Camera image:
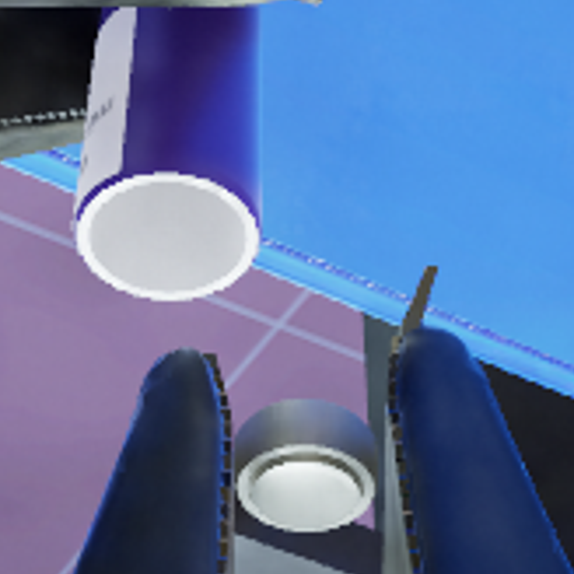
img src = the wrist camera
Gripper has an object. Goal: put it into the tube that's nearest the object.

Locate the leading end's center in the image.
(305, 442)
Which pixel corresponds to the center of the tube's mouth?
(167, 237)
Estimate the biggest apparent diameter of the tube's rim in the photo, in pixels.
158 px
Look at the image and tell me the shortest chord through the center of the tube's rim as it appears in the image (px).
109 px
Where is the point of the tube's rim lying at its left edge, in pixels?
(88, 234)
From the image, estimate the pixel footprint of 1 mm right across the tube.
14.7
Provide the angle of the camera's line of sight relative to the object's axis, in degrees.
55.6°
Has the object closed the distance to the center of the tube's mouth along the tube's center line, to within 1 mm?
No
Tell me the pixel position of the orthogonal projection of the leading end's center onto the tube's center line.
(154, 408)
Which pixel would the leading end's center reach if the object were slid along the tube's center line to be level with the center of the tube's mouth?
(302, 269)
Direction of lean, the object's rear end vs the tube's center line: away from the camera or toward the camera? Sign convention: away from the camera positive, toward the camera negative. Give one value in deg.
-0.7
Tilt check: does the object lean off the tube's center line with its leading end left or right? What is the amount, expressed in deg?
Right, 0.2°
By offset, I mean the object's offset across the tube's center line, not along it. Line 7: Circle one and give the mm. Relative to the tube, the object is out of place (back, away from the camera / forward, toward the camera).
Back, away from the camera, 2.8 mm
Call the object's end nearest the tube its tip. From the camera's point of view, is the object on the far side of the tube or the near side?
The far side
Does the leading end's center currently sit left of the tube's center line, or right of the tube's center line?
Right
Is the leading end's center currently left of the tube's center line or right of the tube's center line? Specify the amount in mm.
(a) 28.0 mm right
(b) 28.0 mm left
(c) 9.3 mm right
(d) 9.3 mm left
c
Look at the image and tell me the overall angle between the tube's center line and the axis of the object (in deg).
0.7°
